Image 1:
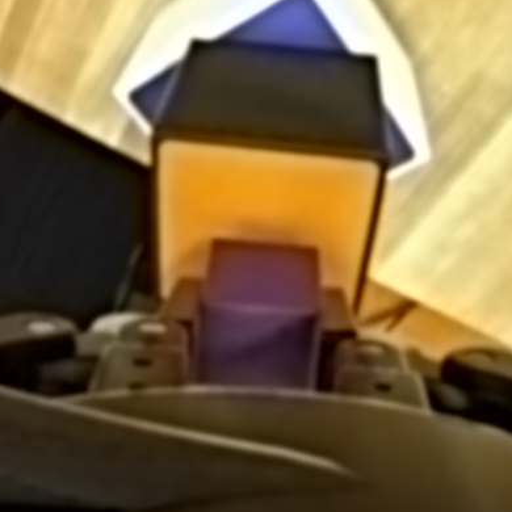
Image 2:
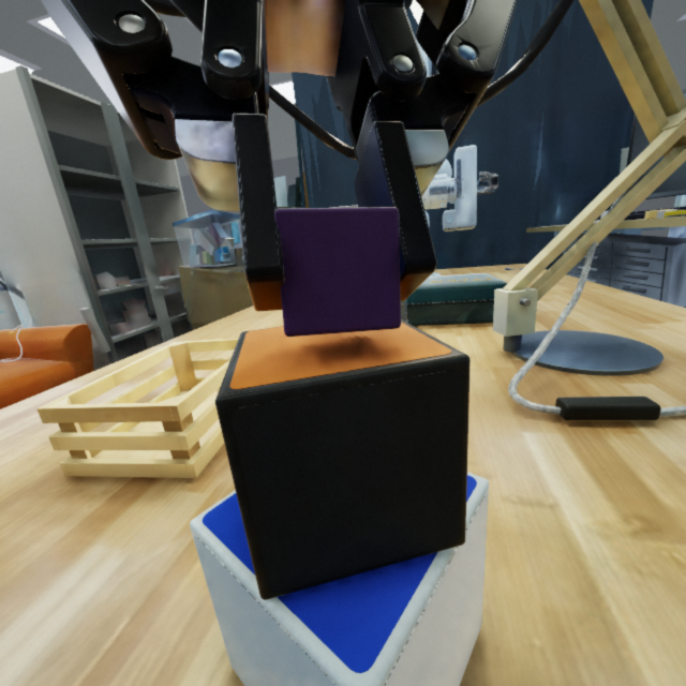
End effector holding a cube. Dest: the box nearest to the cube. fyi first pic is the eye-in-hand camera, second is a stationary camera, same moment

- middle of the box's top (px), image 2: (329, 339)

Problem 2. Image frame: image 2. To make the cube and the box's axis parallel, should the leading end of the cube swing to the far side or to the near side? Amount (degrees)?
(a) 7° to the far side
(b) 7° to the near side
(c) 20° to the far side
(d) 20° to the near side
a

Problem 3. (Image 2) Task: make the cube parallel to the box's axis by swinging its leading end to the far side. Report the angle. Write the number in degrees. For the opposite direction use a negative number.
7
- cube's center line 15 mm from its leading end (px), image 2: (332, 264)
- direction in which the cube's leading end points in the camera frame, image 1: [0.08, -0.42, 0.91]
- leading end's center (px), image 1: (259, 283)

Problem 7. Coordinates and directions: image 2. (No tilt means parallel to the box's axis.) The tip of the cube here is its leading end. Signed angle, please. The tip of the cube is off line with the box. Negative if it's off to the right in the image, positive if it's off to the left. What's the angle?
3°
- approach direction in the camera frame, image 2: [0.09, 0.95, 0.29]
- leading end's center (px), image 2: (336, 326)
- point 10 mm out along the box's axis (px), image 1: (257, 266)
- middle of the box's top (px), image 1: (261, 238)

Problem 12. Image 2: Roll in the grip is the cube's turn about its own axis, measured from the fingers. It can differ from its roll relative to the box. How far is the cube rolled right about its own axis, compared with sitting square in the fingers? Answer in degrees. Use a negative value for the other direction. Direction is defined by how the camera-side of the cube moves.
-2
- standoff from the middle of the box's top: 0.006 m
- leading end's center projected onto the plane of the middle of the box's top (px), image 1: (262, 267)

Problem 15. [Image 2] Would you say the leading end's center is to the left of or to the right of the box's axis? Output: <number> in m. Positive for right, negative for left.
0.002

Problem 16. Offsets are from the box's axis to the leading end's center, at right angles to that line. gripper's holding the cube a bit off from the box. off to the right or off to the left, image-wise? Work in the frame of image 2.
to the right
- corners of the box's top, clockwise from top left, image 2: (239, 330), (388, 310), (473, 354), (212, 398)

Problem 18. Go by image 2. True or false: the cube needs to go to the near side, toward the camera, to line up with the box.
False
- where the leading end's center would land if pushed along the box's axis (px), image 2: (338, 348)
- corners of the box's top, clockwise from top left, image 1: (148, 130), (392, 155), (356, 328), (152, 305)
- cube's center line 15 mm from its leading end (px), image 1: (258, 323)
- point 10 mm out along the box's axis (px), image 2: (325, 304)

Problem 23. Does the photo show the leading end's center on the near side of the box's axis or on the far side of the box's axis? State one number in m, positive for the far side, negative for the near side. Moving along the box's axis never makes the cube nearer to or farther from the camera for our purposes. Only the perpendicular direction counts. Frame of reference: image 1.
0.009

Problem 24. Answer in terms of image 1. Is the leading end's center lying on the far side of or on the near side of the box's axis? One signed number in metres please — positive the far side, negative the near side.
0.009
